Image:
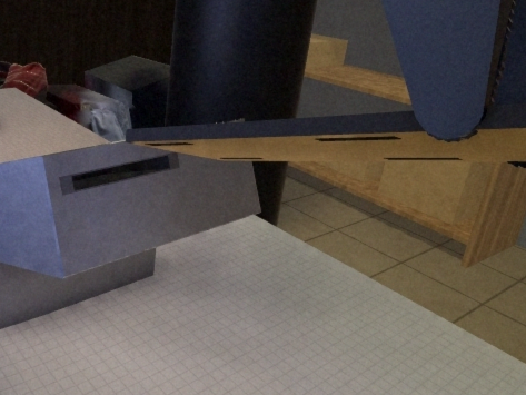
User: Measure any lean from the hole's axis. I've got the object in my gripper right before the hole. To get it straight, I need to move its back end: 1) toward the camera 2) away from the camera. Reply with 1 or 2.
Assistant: 1
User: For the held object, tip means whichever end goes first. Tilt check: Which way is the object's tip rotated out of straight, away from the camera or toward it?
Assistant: The tip is rotated 6° toward the camera.
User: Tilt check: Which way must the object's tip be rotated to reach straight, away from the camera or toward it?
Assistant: The tip must be rotated 6° away from the camera.
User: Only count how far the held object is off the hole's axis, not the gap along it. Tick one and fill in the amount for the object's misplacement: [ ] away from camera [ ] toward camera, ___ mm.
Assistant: Toward camera, 7 mm
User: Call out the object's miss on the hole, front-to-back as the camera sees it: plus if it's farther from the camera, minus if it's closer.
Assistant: -7 mm
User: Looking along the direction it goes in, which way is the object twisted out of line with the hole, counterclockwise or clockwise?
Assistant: It's twisted 17° clockwise out of line.
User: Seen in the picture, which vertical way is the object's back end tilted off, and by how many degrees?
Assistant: Down, 5°
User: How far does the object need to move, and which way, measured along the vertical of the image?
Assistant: 5 mm toward the bottom
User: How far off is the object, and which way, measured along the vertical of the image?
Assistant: 5 mm toward the top
